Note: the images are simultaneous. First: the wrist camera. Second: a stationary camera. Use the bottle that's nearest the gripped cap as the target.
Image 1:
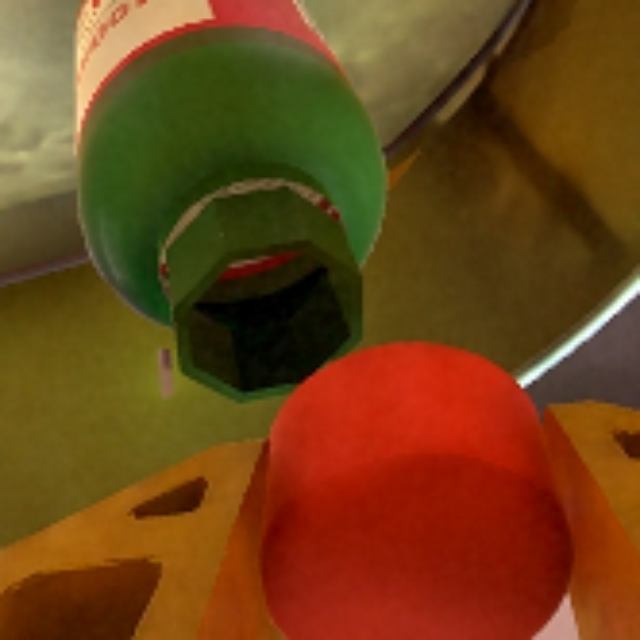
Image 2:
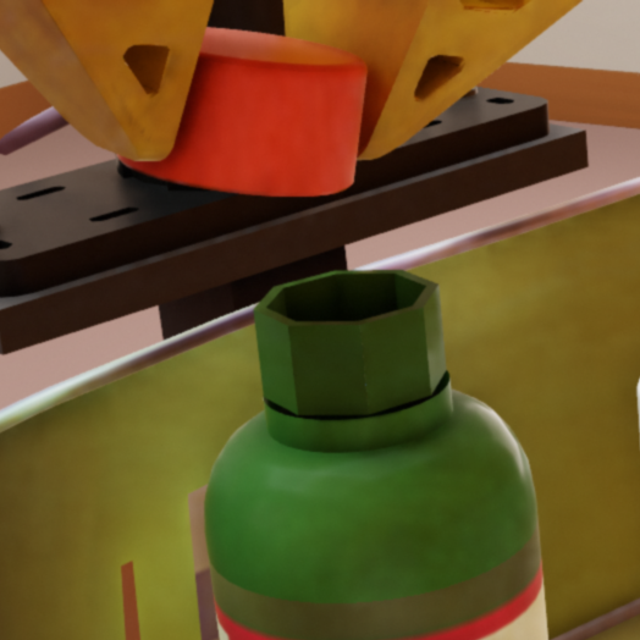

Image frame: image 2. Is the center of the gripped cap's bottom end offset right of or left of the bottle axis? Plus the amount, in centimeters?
Left, 1.1 cm
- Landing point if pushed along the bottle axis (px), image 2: (252, 308)
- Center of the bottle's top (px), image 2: (347, 295)
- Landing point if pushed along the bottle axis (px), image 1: (361, 341)
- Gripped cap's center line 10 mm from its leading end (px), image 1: (413, 536)
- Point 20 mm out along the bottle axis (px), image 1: (310, 466)
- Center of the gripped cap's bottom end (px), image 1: (405, 452)
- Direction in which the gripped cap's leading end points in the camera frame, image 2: [-0.13, 0.96, 0.25]
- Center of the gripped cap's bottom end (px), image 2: (235, 170)
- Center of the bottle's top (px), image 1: (271, 325)
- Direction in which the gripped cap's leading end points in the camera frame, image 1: [-0.06, -0.39, 0.92]
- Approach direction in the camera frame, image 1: [-0.28, -0.42, 0.86]
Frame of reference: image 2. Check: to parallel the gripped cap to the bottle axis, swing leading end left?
No
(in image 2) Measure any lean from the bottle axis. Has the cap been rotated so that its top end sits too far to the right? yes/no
yes
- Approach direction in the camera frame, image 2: [0.09, 0.94, 0.33]
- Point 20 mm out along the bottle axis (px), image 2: (328, 131)
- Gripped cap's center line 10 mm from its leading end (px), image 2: (244, 85)
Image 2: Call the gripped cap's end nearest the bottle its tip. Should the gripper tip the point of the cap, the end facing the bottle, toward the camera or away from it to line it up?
Away from it
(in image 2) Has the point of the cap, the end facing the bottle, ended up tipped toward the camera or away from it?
Toward the camera
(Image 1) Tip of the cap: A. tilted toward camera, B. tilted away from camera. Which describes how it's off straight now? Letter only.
B
